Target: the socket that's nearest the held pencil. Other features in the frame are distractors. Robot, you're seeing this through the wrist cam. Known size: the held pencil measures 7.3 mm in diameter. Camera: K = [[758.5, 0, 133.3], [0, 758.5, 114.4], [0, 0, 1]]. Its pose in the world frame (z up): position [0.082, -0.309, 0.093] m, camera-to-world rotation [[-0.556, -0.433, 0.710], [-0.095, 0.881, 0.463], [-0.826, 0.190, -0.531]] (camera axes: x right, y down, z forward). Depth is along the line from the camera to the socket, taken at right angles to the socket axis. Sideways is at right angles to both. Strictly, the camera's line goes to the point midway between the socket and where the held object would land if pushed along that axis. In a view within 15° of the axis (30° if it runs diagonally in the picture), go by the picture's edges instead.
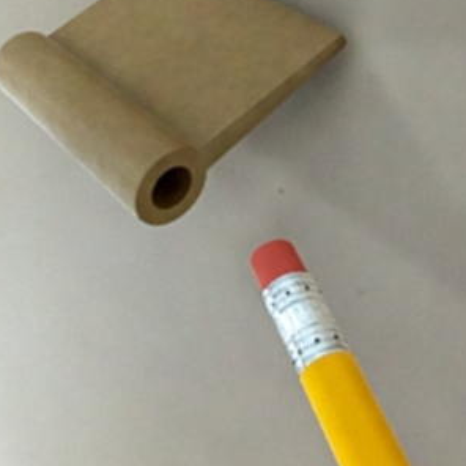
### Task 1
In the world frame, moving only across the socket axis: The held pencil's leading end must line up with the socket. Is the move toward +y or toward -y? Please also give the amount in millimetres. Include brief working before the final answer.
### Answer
Move toward the bottom of the picture ≈ 2.2 mm, along [0.00, 0.72, 0.69]
Move further from the camera ≈ 8.7 mm, along [0.00, 0.69, -0.72]
y: 2.2 × 0.72 + 8.7 × 0.69 = 7.6 mm
=> 7.6 mm +y
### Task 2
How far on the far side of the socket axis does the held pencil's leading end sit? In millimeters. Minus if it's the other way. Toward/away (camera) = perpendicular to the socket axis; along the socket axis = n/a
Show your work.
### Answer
Leading end at [270, 252], socket at [171, 188]
Gap along the axis ≈ 28.7 mm
Pushed straight in, it lands at [154, 157]
Its miss has a component of 33.0 px nearer to the camera
Scale that way ≈ 3.78 px/mm
Offset = 33.0 / 3.78 = 8.7 mm
=> -8.7
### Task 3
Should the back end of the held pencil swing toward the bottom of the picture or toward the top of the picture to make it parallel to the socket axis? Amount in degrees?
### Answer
21° up
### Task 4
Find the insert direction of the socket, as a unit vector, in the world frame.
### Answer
[1.00, 0.00, 0.00]
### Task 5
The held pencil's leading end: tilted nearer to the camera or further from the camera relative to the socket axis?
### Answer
further
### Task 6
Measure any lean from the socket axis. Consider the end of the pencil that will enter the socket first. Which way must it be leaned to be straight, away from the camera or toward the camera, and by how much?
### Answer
Toward the camera, 4°
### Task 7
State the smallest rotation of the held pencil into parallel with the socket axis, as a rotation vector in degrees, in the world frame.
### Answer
[0, -17, 13]
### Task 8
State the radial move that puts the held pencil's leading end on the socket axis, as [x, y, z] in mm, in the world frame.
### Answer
[0.0, 7.6, -4.8]
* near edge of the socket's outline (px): [159, 177]
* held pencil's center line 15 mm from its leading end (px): [315, 344]
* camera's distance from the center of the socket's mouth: 13.5 cm
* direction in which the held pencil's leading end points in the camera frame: [-0.25, -0.65, 0.72]
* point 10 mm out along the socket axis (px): [207, 217]
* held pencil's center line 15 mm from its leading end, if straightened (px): [350, 318]
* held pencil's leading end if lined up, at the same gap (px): [285, 283]
